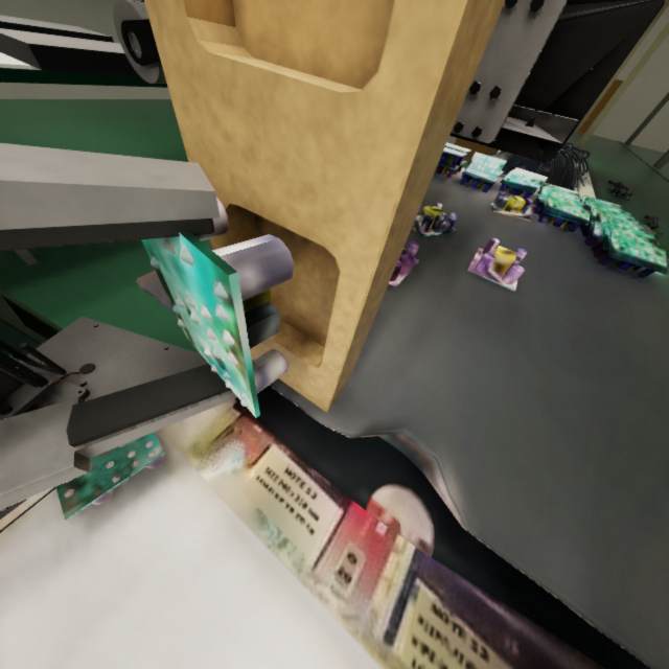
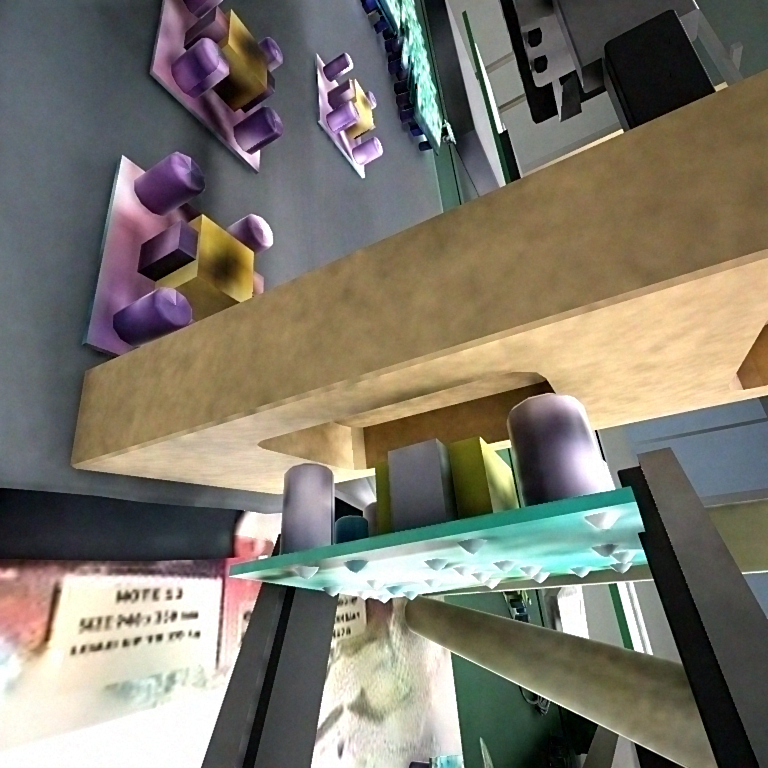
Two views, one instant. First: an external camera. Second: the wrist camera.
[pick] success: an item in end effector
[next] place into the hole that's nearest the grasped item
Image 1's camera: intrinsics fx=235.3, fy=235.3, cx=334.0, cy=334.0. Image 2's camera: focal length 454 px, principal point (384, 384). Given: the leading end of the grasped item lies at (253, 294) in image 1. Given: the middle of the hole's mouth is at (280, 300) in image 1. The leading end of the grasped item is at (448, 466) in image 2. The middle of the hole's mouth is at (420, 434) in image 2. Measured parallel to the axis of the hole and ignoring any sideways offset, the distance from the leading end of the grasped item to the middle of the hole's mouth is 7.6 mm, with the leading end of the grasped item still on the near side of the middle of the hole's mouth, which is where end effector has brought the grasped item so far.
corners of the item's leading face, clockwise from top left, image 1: (203, 181), (298, 247), (289, 374), (231, 317)
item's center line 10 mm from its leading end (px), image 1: (221, 308)
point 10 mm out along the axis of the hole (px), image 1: (258, 317)
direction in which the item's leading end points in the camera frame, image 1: [0.66, -0.48, 0.58]
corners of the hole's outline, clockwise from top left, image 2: (243, 444), (540, 363), (575, 425), (357, 471)
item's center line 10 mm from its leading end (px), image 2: (456, 525)
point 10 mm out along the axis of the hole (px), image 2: (427, 487)
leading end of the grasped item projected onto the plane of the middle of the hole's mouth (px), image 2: (441, 423)
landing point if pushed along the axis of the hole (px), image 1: (271, 282)
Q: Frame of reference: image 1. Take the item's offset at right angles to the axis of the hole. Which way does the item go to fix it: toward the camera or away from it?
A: Away from the camera, 2.4 mm.
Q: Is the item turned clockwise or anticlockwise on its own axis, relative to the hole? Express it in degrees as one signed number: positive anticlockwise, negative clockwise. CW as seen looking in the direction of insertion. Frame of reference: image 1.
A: 0
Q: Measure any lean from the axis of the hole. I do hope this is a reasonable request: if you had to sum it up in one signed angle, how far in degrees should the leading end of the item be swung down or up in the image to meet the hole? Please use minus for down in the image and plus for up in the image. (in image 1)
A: +9°
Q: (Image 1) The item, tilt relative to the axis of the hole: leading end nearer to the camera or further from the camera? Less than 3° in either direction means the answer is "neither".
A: nearer
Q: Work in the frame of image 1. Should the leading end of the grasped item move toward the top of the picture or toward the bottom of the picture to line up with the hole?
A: down
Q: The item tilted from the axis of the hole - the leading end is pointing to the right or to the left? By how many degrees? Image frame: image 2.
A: 1° right
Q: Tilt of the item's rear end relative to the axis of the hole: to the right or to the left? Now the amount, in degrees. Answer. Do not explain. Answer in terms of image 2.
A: 1° left
